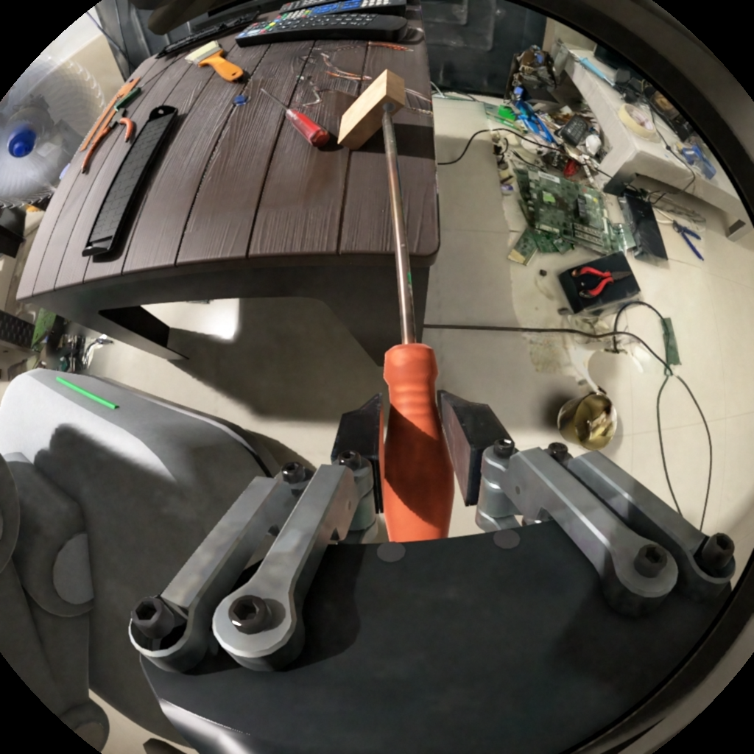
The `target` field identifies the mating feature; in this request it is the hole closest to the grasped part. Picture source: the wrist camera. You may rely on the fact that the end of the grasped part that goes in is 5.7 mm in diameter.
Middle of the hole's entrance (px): (388, 107)
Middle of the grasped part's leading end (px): (386, 110)
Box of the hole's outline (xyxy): [383, 102, 394, 111]
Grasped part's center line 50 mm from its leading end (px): (393, 169)
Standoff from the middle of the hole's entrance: 3.0 mm
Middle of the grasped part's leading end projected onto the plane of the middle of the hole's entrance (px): (386, 107)
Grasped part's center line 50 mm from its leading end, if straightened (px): (383, 166)
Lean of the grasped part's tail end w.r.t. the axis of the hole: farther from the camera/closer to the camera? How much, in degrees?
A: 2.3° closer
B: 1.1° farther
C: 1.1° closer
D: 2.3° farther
D
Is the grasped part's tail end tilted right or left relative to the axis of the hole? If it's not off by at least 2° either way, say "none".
Right
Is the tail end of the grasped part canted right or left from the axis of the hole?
Right
